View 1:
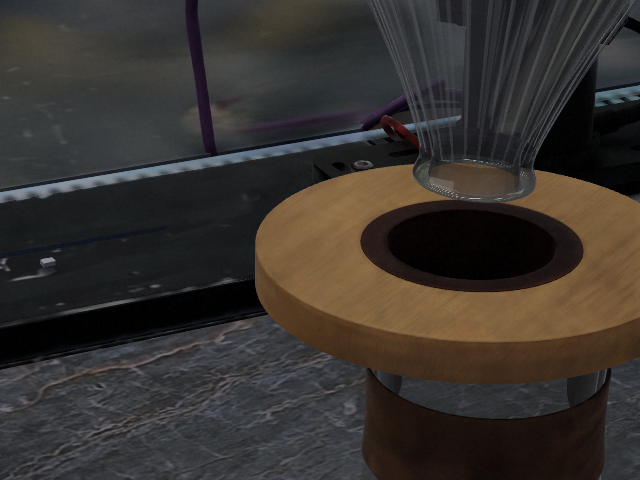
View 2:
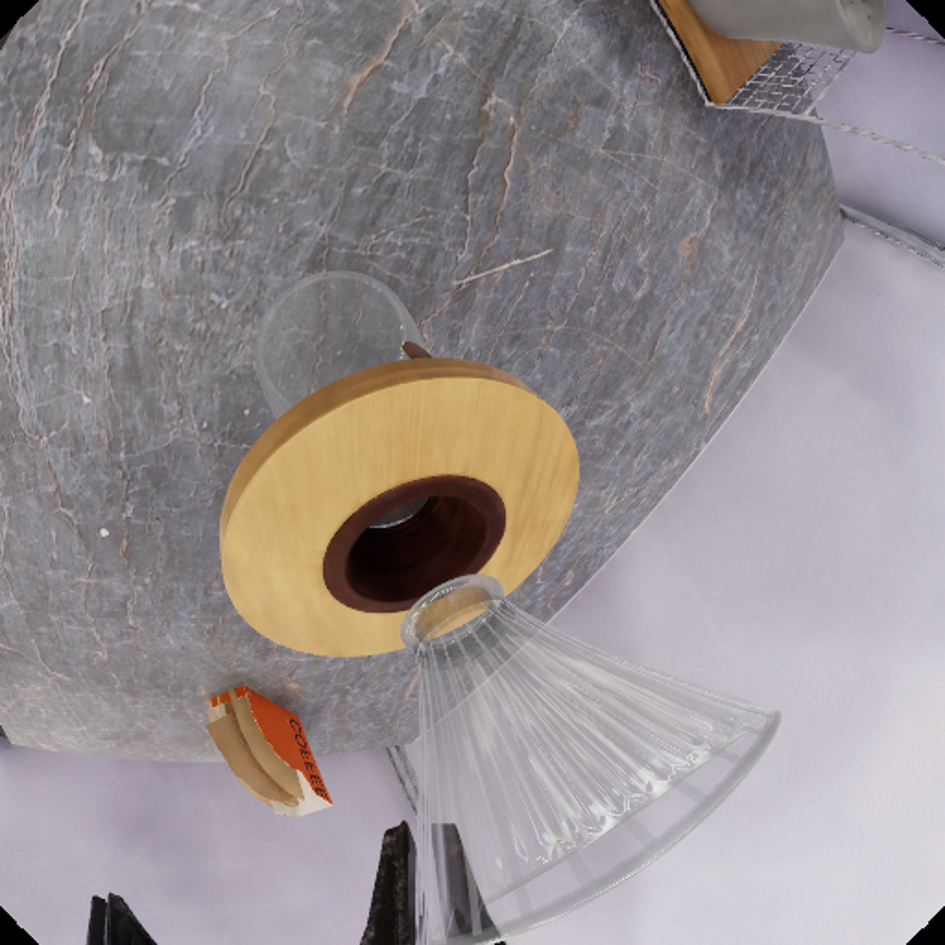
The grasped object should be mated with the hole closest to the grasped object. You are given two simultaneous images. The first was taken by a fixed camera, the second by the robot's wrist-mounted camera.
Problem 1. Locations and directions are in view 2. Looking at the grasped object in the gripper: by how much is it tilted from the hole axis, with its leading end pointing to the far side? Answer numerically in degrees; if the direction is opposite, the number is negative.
+2
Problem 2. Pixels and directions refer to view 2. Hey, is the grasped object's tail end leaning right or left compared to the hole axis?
Right
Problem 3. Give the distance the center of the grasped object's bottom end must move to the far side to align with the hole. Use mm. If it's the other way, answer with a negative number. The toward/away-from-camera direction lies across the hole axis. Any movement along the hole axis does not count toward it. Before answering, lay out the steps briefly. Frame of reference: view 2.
View 2: leading end at (451, 612), hole at (419, 554)
View 1: leading end at (473, 181), hole at (471, 243)
Let g be the gap along the axis, d the offset away from view 2's camera, and s the offset to the right in view 2
s ≈ 0.4 mm
In view 2 it looks 19.8 mm out along the axis: 0.81 g + 0.59 d = 19.8
In view 1 it looks 16.8 mm out along the axis: 0.91 g - 0.41 d - 0.06 s = 16.8
Solving: g = 20.8 mm, d = 5.1 mm
Answer: -5.1
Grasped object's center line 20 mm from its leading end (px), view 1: (481, 111)
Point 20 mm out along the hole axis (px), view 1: (475, 176)
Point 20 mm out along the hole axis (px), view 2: (445, 603)
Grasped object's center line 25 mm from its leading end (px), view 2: (494, 679)
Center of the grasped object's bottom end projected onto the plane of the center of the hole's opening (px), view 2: (425, 562)
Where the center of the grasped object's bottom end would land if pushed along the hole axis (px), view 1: (470, 250)
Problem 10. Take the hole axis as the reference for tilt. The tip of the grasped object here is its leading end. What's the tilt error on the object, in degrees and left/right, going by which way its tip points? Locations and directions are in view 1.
3° left
